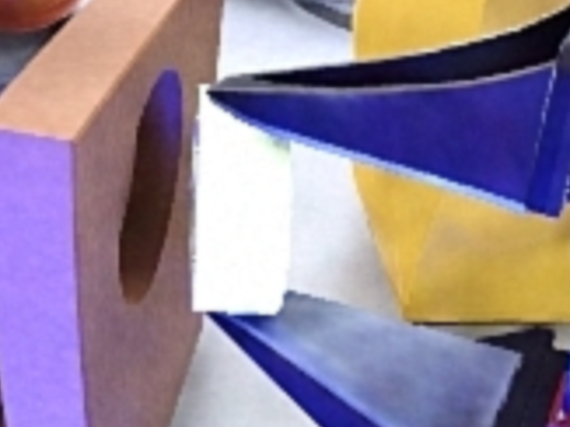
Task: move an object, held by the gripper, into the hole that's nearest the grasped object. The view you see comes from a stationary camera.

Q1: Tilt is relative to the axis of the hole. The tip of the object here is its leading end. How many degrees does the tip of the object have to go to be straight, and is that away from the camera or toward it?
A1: 12°, away from the camera

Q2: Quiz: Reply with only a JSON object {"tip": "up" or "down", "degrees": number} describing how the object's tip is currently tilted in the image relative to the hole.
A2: {"tip": "down", "degrees": 7}

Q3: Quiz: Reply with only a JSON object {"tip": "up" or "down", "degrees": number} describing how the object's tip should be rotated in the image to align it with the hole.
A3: {"tip": "up", "degrees": 7}
